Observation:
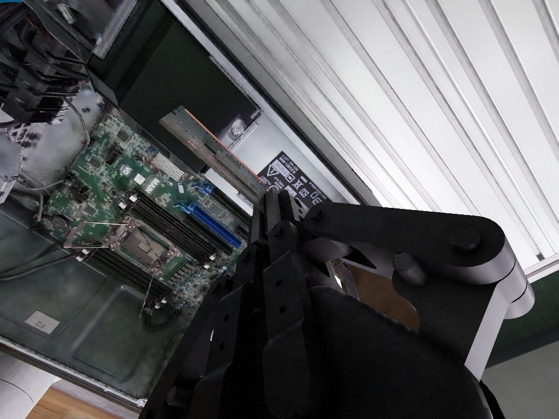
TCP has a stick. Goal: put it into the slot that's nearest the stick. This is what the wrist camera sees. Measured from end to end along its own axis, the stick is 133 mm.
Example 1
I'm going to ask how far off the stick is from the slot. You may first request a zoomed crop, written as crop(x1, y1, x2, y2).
crop(180, 130, 410, 360)
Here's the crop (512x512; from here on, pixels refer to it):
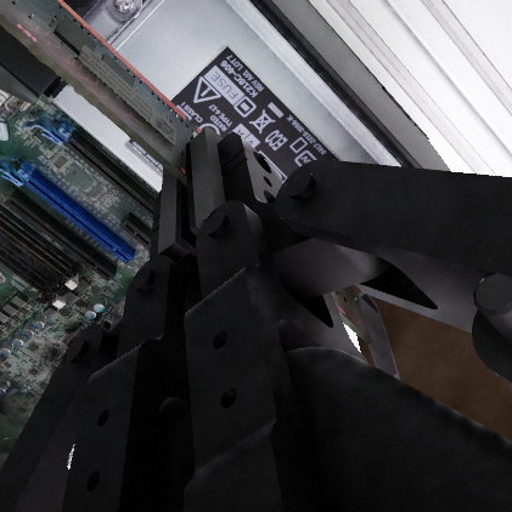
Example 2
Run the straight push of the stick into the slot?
No. Swing the stick's rear end 6 deg to the far side, pivoting on its leading end. Move the stick 0.27 cm toward the bottom of the picture and 1.09 cm to the near side. Then push it straight in.
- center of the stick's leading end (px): (357, 303)
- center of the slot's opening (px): (375, 332)
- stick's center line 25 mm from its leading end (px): (306, 257)
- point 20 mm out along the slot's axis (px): (330, 292)
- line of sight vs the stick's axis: 47 deg
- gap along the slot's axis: 0.31 cm
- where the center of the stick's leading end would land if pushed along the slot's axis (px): (363, 309)
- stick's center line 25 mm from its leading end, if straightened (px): (302, 253)
